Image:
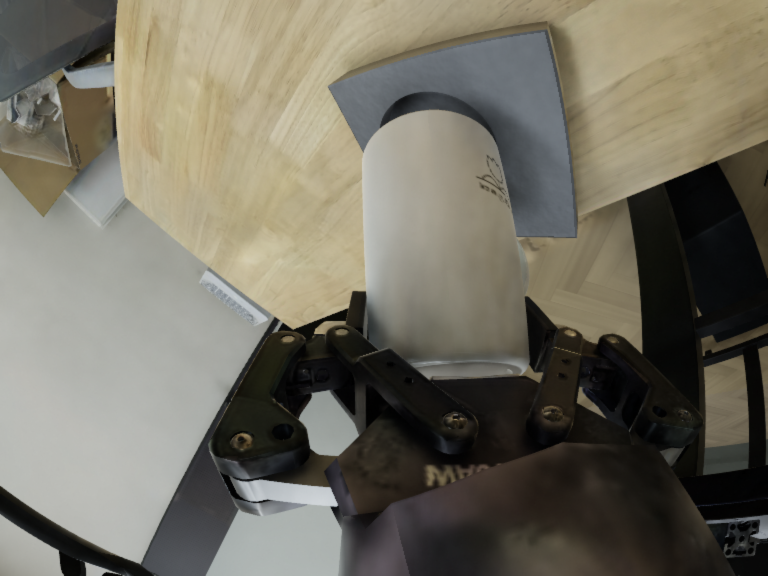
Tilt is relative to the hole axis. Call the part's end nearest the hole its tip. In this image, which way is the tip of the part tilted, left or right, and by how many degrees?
Left, 23.8 degrees

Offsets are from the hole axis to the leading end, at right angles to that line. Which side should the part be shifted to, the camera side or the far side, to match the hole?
The far side, 10.6 mm.

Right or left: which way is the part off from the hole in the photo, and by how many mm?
Right, 2.4 mm
